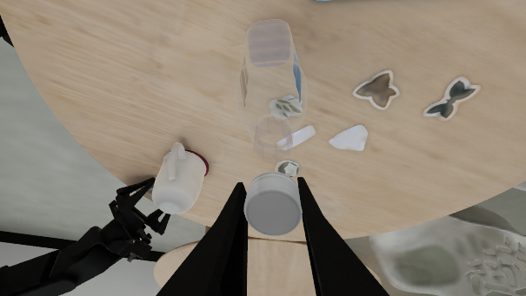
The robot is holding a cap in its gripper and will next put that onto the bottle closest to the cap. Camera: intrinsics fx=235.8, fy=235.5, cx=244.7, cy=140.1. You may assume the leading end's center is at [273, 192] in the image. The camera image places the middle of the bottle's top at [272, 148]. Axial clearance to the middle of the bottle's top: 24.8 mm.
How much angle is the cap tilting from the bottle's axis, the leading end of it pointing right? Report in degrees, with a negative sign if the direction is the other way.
2

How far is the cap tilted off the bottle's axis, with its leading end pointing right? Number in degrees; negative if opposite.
2
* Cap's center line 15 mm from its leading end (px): [273, 206]

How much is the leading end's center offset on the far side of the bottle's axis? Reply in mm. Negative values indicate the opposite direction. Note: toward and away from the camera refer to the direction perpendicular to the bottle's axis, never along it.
15.3

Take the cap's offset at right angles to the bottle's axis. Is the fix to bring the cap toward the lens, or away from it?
Toward the lens, 15.3 mm.
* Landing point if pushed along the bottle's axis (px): [272, 163]
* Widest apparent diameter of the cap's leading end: 50 px
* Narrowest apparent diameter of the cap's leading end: 42 px
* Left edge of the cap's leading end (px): [248, 192]
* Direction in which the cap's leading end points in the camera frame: [0.13, -0.35, 0.93]

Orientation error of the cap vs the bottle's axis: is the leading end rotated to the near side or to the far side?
Far side

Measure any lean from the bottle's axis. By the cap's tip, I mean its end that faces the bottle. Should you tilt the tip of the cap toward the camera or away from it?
toward
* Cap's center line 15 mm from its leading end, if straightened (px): [274, 213]
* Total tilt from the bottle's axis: 21 degrees
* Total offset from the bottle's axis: 15.3 mm
